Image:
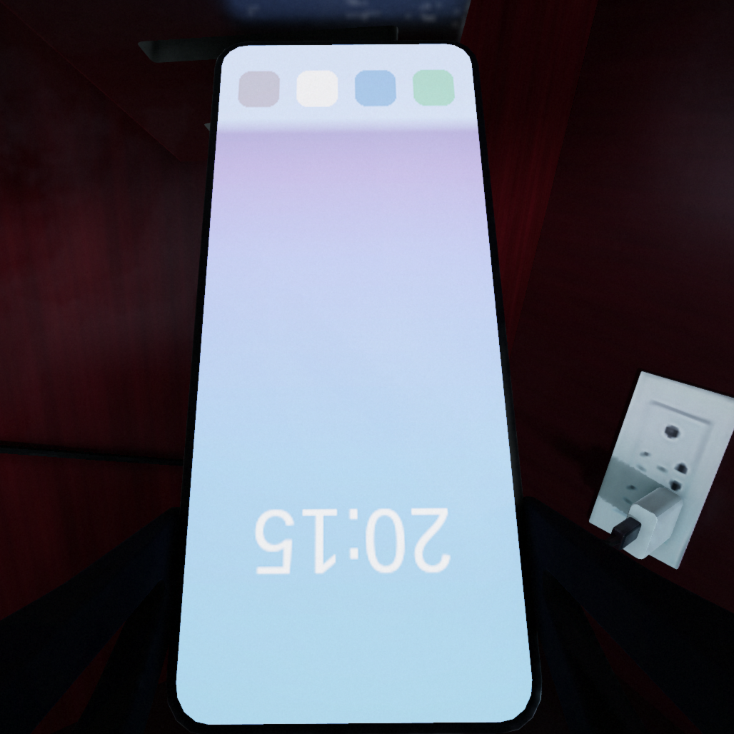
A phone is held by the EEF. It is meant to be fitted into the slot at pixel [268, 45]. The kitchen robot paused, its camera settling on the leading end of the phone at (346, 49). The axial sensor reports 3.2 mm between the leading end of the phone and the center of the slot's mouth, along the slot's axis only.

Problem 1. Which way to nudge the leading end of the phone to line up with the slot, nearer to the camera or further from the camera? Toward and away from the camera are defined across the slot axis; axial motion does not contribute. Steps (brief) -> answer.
Leading end at (346, 49), slot at (268, 45)
Gap along the axis ≈ 3.2 mm
Pushed straight in, it lands at (346, 39)
Its miss has a component of 8.6 px nearer to the camera
Scale that way ≈ 2.12 px/mm
Offset = 8.6 / 2.12 = 4.1 mm
So: further
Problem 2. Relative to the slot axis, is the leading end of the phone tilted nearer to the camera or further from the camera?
further
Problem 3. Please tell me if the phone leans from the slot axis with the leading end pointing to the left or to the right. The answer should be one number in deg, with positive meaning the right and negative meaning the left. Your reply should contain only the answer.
1
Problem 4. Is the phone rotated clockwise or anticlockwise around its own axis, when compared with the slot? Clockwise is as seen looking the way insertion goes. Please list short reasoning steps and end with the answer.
Across its leading end, its midline runs from (233, 50) to (458, 48)
Matched to the slot, that would run from (236, 57) to (460, 41)
So it's rolled about 5° clockwise
So: clockwise
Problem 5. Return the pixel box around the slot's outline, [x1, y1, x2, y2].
[135, 24, 398, 62]
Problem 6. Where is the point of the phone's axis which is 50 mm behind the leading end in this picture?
(348, 200)
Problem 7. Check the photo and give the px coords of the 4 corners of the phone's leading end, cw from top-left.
(230, 38), (462, 37), (455, 59), (236, 61)
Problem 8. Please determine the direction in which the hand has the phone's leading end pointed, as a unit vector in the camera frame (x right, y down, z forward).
[-0.01, -0.96, 0.26]
